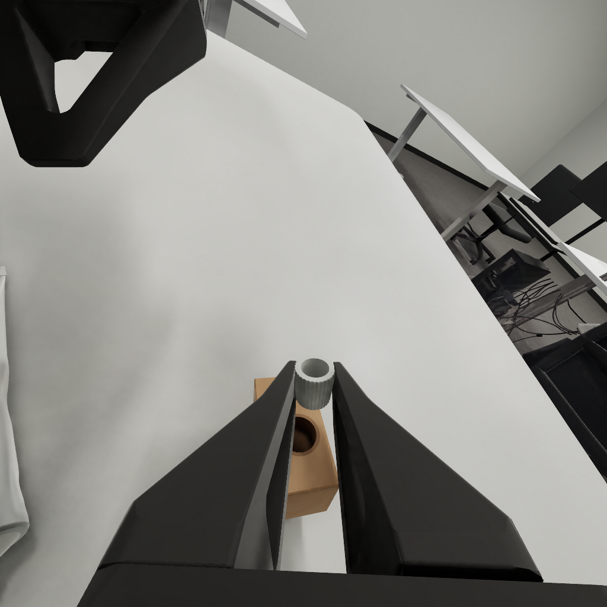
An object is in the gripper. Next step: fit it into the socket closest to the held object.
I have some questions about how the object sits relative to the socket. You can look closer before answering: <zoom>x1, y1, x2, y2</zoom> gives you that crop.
<zoom>220, 320, 370, 470</zoom>
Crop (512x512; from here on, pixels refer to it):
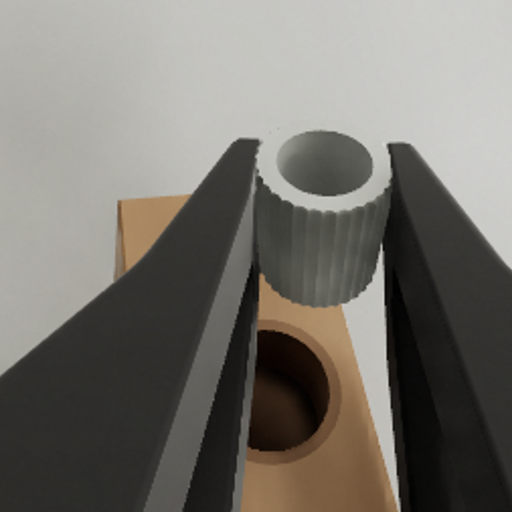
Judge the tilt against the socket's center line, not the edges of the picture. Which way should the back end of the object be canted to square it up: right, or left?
It should be canted right.
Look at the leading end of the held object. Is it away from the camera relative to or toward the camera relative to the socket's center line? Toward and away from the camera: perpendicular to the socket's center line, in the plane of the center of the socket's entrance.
Away
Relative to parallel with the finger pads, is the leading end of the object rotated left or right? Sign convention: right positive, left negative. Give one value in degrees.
-3
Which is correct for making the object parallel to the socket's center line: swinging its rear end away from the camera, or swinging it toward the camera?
Toward
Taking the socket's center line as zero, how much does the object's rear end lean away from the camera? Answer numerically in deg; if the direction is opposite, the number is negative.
7
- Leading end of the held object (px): (316, 264)
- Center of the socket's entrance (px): (268, 387)
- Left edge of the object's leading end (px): (258, 252)
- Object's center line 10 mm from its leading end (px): (321, 202)
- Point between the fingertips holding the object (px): (322, 179)
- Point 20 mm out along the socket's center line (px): (289, 303)
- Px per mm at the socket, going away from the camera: 7.2
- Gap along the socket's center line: 24 mm
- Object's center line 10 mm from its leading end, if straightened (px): (330, 213)
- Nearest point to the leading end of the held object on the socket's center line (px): (294, 284)
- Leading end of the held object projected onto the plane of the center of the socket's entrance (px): (288, 367)
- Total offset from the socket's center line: 4 mm
